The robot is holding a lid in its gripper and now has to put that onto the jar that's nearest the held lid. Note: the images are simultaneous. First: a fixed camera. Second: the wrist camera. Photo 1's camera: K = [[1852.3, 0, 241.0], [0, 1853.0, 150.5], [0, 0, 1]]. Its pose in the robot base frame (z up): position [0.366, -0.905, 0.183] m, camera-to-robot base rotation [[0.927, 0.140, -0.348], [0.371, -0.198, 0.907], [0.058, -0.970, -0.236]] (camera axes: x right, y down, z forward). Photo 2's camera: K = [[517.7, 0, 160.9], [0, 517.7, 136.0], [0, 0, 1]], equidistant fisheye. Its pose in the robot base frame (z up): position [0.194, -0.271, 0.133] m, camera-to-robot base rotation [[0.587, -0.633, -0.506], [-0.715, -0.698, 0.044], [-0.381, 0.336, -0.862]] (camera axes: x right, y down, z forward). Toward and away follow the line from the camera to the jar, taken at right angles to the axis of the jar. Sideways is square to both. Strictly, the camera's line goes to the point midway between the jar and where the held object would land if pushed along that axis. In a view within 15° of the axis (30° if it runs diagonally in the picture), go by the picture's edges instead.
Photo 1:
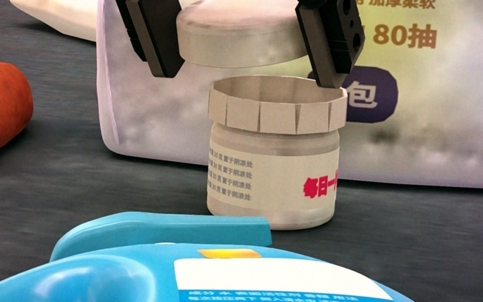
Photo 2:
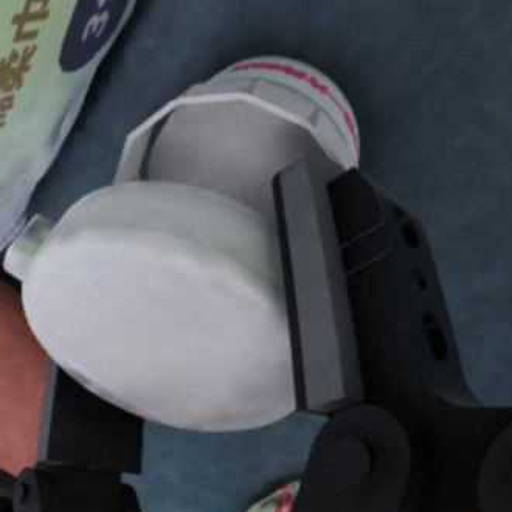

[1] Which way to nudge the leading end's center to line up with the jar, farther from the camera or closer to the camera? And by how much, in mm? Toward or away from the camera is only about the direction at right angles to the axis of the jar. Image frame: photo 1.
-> Closer, 0.5 mm
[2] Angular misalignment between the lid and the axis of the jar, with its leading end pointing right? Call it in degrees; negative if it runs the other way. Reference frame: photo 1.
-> 9
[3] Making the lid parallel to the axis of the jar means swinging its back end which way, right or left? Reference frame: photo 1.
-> Right
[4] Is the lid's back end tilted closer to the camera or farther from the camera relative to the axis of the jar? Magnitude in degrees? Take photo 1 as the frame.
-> Closer, 6°
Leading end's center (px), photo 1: (252, 46)
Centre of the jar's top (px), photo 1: (278, 89)
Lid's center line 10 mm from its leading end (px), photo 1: (249, 19)
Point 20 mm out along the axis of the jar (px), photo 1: (281, 34)
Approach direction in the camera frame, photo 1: [-0.06, 0.97, 0.24]
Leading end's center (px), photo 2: (183, 296)
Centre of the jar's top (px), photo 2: (228, 218)
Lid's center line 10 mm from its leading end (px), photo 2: (165, 338)
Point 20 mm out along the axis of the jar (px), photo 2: (195, 274)
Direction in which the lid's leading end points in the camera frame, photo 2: [0.32, -0.50, 0.80]
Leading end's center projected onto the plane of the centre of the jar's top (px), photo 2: (208, 254)
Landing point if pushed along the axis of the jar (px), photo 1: (249, 87)
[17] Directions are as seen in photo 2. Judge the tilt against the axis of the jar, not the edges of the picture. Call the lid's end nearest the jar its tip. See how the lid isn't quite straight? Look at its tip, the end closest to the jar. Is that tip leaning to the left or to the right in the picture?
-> Left
